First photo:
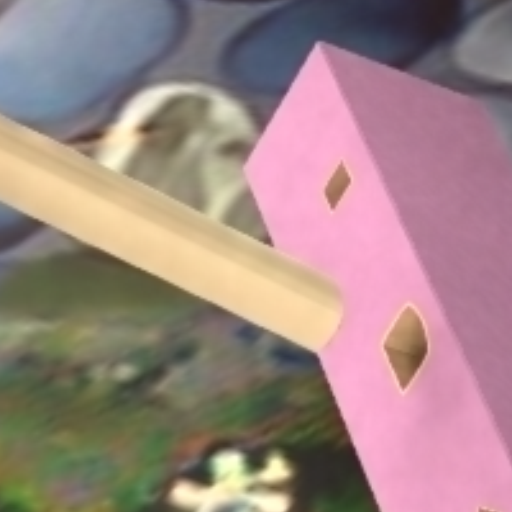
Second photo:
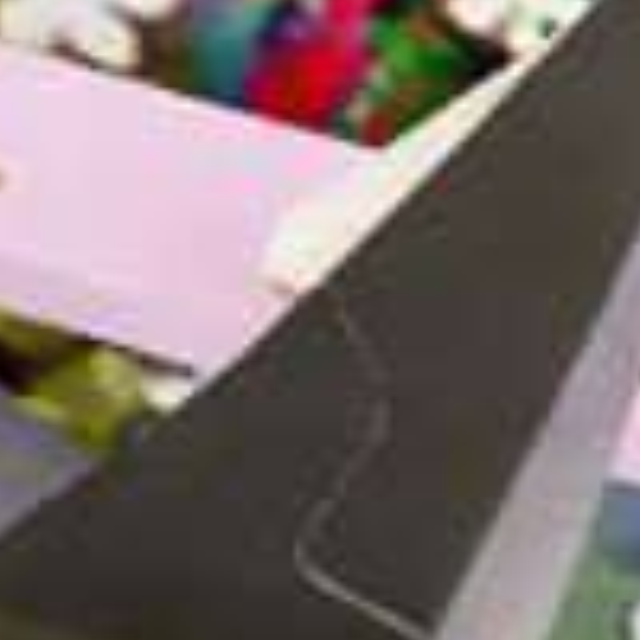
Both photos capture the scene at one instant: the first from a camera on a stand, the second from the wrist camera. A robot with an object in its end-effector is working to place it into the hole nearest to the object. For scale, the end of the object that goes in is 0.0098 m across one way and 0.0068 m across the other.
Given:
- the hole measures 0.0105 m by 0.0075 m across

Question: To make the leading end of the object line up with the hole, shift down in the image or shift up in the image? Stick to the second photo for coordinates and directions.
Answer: Up
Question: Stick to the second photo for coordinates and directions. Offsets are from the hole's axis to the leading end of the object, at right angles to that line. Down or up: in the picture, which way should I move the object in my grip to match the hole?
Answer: up
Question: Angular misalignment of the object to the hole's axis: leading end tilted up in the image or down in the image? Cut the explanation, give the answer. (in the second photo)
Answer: Up
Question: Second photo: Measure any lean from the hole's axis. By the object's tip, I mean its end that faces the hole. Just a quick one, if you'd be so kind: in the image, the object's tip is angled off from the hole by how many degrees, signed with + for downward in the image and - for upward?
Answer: -5.8°
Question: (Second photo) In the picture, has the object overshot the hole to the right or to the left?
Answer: It has overshot to the left.
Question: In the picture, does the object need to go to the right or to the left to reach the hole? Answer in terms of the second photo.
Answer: It needs to go to the right.
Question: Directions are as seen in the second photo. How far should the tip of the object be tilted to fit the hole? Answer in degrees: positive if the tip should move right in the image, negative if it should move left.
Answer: +4.3°
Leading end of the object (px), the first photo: (330, 314)
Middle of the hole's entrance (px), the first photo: (407, 345)
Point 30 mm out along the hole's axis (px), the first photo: (198, 276)
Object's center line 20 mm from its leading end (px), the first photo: (191, 248)
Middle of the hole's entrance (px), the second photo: (318, 277)
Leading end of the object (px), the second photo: (315, 261)
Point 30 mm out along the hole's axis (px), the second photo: (361, 209)
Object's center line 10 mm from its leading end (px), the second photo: (337, 249)
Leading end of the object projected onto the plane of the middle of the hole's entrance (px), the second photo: (299, 287)
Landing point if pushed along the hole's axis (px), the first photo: (416, 342)
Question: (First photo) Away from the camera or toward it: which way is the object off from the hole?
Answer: toward
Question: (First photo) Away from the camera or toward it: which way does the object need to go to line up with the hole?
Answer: away
